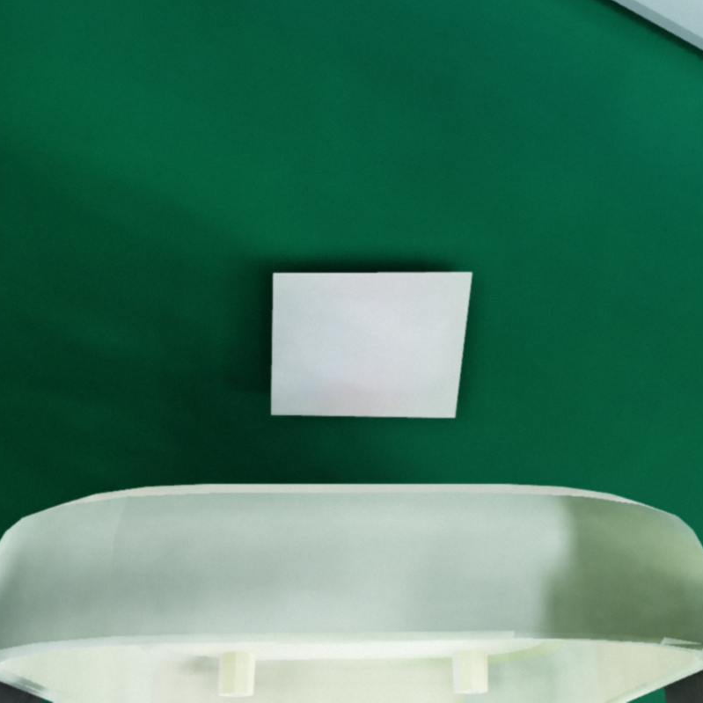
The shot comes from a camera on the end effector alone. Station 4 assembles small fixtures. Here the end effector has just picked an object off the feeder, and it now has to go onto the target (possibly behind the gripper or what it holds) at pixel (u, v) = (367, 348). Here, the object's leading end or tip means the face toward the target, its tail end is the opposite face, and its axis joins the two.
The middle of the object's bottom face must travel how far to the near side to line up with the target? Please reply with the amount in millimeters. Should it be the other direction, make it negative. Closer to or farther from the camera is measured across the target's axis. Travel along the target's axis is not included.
7.3

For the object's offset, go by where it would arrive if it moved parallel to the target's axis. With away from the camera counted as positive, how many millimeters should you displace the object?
-7.3 mm

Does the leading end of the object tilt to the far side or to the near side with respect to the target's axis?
near side

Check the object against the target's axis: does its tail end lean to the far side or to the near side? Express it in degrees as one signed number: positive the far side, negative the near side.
29

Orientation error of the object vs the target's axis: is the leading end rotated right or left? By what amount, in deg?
1° left

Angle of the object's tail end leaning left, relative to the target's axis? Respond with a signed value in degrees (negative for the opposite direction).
-1

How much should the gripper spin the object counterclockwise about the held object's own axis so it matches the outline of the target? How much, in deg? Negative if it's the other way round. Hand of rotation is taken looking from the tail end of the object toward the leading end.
0

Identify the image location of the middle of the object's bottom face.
(355, 592)

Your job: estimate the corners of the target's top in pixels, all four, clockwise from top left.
(265, 269), (471, 275), (458, 419), (270, 415)

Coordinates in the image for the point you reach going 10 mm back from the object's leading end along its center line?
(354, 694)

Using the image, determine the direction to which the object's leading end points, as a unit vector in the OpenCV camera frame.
[-0.02, -0.92, 0.39]

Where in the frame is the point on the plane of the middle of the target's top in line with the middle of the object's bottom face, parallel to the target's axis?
(361, 393)

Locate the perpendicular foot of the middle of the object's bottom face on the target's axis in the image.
(362, 544)

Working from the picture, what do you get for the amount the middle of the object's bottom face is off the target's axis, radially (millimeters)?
7.3
